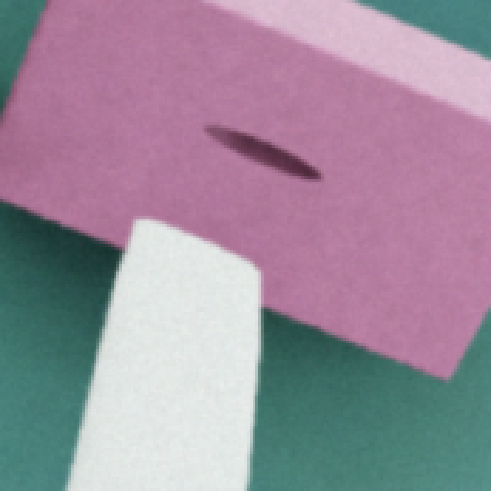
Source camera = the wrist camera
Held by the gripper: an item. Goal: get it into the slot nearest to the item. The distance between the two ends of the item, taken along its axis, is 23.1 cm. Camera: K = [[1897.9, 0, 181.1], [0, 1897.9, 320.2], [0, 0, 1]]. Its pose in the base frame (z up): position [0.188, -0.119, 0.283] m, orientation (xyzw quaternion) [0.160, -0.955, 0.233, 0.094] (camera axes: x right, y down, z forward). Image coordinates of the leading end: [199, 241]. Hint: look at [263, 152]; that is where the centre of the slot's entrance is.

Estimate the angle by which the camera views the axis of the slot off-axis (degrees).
23
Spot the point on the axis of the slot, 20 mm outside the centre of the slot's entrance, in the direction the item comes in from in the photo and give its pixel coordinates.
[257, 209]
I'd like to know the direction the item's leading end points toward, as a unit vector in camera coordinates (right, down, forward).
[0.07, -0.44, 0.89]
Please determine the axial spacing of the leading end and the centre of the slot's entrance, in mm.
43.5
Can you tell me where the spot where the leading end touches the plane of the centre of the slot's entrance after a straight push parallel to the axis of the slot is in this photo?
[219, 111]
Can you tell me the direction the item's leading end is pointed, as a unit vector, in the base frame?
[0.00, -0.81, -0.58]
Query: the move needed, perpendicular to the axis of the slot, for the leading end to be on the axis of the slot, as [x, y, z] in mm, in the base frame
[-8.1, 1.9, -2.8]
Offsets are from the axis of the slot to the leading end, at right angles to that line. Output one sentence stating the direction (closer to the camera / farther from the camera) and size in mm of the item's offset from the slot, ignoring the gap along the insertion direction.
The item is 5.4 mm closer to the camera.
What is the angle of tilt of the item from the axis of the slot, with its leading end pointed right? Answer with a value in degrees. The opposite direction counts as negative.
0
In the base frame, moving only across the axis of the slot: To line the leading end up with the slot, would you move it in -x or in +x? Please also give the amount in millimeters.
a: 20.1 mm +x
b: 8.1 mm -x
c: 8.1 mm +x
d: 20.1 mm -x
b
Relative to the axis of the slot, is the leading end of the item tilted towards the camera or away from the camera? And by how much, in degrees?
1 degree away
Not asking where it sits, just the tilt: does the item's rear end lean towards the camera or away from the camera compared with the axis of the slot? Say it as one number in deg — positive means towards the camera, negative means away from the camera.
+1
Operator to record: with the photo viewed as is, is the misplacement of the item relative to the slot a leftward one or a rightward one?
Leftward
